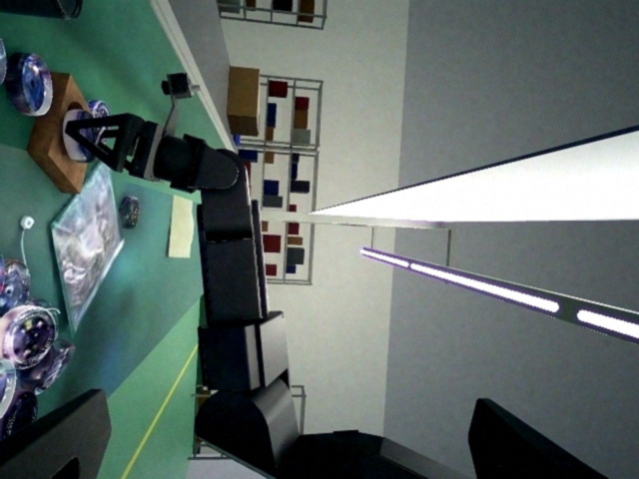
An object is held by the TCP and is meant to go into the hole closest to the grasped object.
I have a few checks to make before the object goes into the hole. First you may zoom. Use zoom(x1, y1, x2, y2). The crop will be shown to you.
zoom(20, 70, 130, 180)
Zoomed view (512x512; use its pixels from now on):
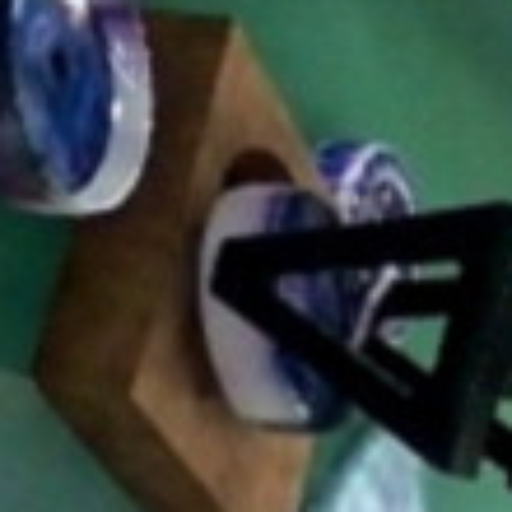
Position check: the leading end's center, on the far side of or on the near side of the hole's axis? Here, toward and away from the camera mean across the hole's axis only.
Near side
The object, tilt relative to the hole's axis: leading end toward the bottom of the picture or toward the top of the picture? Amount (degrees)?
Down, 3°
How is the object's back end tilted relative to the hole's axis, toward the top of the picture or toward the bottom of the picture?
Up
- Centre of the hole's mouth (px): (265, 276)
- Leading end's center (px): (254, 311)
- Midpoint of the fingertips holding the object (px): (271, 288)
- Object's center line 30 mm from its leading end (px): (374, 313)
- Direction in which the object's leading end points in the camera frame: [-0.99, 0.01, -0.12]
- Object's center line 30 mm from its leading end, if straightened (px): (374, 320)
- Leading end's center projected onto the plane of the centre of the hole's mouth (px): (232, 309)
